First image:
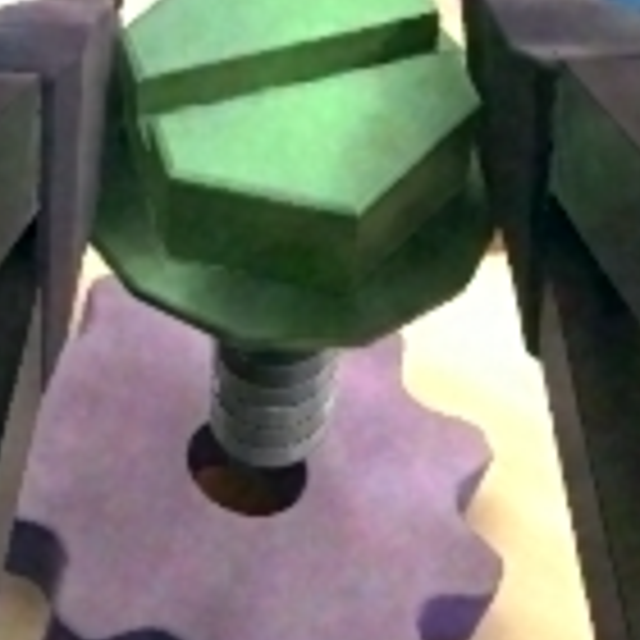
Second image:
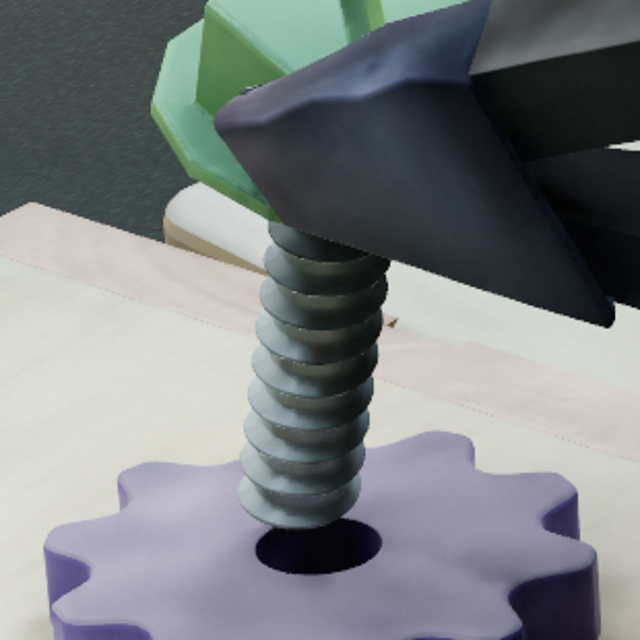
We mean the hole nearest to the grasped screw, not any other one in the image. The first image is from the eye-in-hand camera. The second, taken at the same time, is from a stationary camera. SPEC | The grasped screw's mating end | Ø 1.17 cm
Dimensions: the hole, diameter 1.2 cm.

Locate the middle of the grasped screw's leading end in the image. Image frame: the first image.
(264, 420)
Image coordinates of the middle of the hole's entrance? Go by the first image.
(247, 463)
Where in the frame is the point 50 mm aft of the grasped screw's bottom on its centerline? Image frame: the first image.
(286, 125)
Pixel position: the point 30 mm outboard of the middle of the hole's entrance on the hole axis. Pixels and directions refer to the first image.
(328, 257)
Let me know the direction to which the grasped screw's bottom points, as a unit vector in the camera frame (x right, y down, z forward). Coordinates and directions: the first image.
[0.01, 0.60, 0.80]
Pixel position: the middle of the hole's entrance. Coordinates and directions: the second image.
(318, 544)
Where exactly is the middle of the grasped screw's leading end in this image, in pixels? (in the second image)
(292, 503)
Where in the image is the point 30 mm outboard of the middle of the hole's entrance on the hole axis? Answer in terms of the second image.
(296, 257)
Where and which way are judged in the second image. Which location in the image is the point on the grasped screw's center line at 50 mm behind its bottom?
(346, 81)
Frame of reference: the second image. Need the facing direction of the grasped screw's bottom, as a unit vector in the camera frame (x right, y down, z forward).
[-0.12, 0.75, 0.65]
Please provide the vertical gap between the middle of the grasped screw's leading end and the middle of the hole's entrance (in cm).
0.4 cm
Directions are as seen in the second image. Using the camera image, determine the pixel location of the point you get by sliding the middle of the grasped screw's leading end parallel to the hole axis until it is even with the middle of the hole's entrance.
(295, 540)
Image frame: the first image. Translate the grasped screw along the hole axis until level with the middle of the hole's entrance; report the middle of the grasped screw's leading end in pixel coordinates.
(254, 445)
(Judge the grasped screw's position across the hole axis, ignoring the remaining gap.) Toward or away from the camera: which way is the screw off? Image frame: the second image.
Away from the camera
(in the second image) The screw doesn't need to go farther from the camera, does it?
No, it doesn't.
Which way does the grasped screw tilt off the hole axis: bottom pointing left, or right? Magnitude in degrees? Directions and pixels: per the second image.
left, 9°
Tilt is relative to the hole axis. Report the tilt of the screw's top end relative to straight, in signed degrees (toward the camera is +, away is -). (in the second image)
+15°
